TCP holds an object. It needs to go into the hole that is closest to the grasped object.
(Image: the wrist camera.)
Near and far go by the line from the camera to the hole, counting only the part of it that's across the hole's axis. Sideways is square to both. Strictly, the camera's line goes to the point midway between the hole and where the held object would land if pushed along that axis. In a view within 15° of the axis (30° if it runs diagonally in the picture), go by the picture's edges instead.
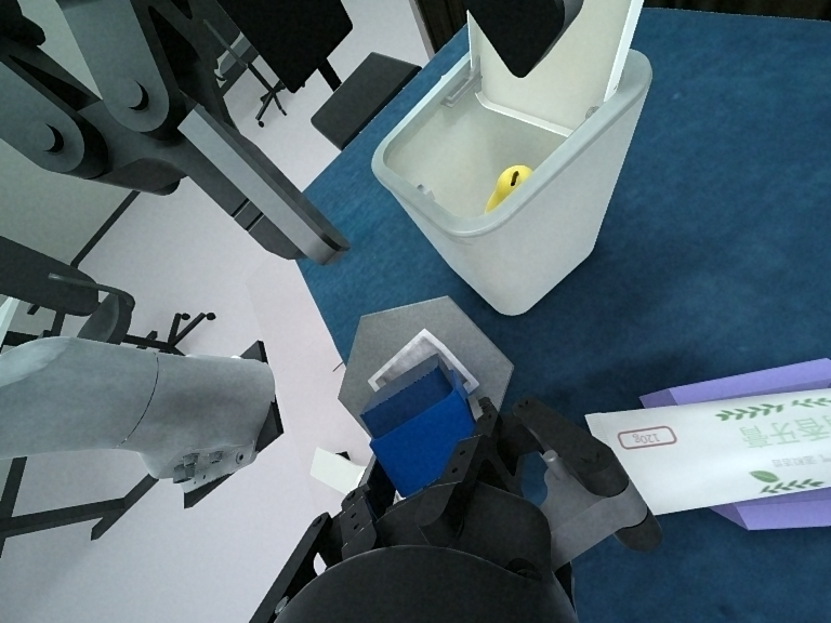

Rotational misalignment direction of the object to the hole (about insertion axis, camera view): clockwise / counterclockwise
clockwise

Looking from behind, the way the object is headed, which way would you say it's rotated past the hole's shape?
Clockwise.

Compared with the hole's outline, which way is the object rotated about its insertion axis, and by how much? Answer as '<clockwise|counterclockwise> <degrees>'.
clockwise 10

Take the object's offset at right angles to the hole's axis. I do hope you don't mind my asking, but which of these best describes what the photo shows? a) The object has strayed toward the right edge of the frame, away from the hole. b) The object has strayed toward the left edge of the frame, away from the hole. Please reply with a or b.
a

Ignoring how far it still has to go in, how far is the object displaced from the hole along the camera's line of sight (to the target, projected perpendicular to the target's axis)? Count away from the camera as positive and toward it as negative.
+4.6 mm

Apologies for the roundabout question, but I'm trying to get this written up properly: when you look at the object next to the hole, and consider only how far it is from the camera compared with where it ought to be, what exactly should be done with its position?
Move it closer to the camera

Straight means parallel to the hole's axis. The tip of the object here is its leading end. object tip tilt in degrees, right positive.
-4

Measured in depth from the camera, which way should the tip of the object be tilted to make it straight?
Toward the camera

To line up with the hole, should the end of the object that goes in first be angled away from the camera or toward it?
toward
